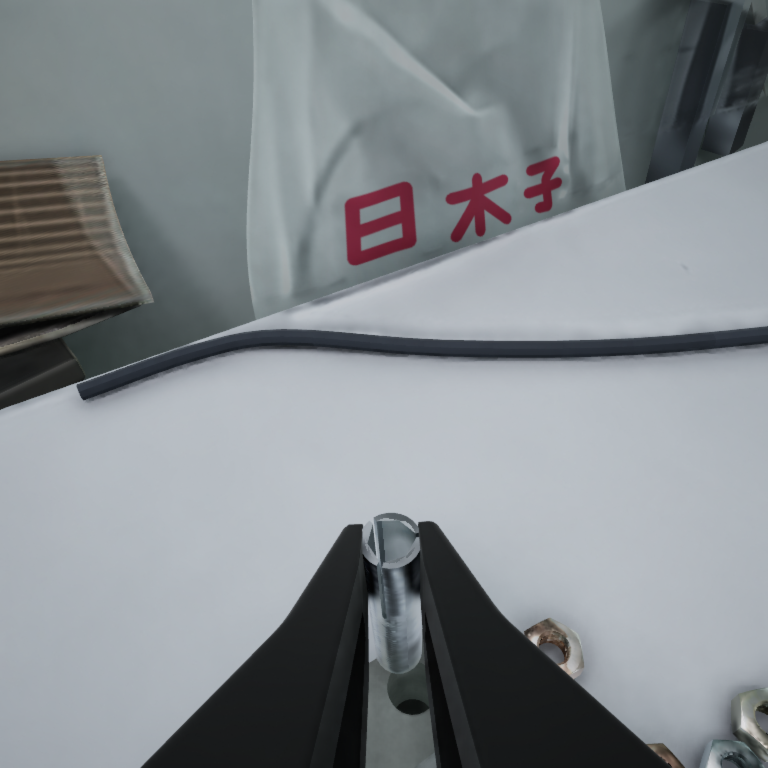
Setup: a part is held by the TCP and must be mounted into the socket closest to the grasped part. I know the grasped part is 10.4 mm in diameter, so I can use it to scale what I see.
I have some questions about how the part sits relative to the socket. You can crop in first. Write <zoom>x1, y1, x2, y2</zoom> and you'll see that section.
<zoom>280, 548, 500, 768</zoom>
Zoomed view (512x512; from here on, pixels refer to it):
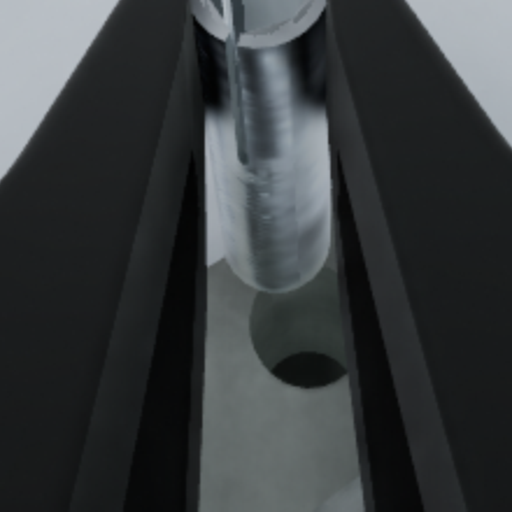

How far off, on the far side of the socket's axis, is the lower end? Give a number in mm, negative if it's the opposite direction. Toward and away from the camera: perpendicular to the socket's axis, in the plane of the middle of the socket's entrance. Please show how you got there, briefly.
Lower end at (276, 235), socket at (307, 323)
Gap along the axis ≈ 14.3 mm
Pushed straight in, it lands at (279, 289)
Its miss has a component of 35.3 px away from the camera
Scale that way ≈ 10.38 px/mm
Offset = 35.3 / 10.38 = 3.4 mm
So: 3.4
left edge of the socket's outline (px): (249, 325)
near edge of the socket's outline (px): (311, 388)
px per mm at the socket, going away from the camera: 10.6
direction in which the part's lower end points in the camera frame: [0.05, 0.71, 0.71]
